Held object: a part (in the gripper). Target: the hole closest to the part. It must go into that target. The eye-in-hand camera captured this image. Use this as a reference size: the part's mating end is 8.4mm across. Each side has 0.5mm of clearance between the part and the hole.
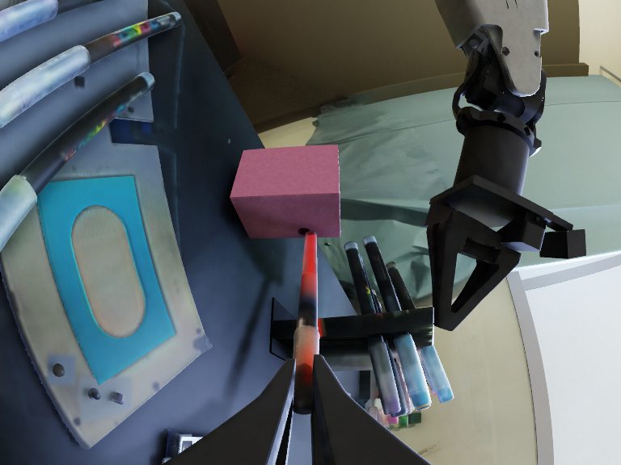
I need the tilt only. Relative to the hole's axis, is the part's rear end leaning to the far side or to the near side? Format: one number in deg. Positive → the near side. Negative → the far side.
27
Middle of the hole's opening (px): (304, 231)
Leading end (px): (311, 234)
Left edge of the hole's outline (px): (297, 231)
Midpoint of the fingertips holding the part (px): (304, 368)
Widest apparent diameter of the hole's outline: 13 px
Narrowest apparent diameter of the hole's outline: 7 px
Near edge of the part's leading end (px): (311, 229)
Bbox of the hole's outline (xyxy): [297, 228, 310, 235]
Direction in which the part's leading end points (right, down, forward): [0.02, -0.49, 0.87]
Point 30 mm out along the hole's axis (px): (301, 270)
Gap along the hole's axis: 0.15 cm
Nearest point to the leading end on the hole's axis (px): (304, 233)
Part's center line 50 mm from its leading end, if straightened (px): (307, 301)
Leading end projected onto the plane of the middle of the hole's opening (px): (311, 232)
